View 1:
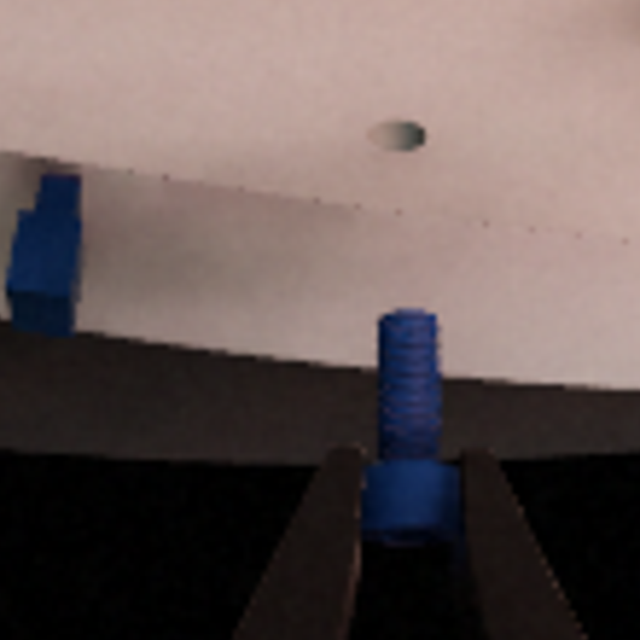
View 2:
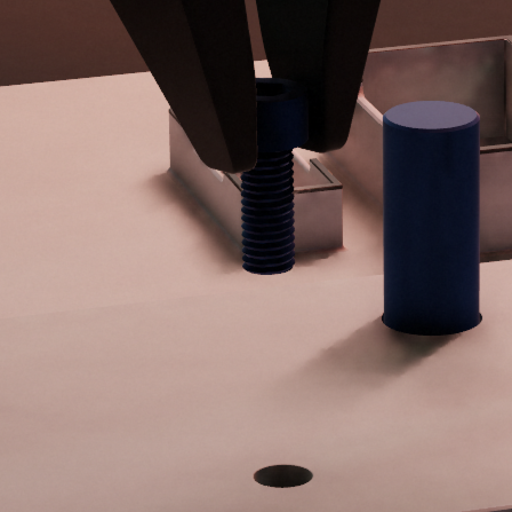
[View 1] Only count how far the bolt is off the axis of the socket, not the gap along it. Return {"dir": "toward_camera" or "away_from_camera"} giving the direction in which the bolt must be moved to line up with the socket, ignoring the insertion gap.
{"dir": "away_from_camera"}

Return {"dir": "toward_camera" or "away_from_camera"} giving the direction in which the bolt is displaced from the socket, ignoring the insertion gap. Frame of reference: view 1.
{"dir": "toward_camera"}

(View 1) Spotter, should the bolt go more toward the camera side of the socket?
No

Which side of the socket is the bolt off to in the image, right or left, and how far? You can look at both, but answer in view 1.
Right, 1.6 mm

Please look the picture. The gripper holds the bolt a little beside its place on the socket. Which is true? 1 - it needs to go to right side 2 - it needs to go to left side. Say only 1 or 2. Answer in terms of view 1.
2
